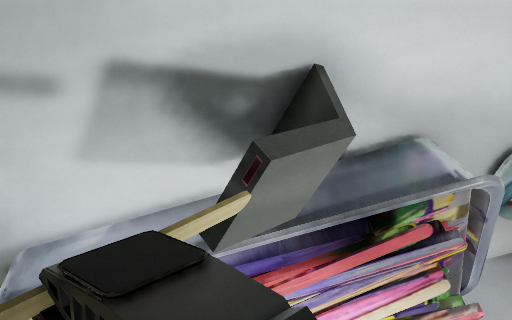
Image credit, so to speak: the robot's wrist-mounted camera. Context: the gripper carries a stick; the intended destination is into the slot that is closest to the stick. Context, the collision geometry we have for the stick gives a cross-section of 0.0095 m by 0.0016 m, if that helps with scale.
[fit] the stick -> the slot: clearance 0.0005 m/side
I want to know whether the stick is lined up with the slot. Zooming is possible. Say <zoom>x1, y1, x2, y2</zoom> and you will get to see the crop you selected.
<zoom>110, 100, 280, 270</zoom>
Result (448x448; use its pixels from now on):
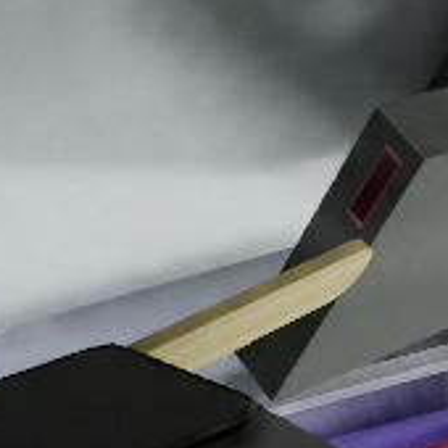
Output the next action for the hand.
Swing the stick's tail end 4 degrees toward the top of the picture and 2 degrees further from the camera, pivoting on its leading end. Shift the stick 7.8 mm toward the top of the picture and 2.5 mm further from the camera. Then guide it straight in.
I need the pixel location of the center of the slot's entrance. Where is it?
[373, 187]
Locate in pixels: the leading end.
[361, 261]
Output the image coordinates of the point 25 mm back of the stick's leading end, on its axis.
[205, 337]
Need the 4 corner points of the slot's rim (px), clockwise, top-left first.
[385, 150], [398, 165], [362, 223], [349, 208]
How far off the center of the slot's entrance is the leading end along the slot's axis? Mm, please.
8.1 mm
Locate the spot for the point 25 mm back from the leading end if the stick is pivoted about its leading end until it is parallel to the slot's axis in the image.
[194, 322]
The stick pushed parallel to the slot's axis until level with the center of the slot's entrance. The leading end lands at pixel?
[408, 244]
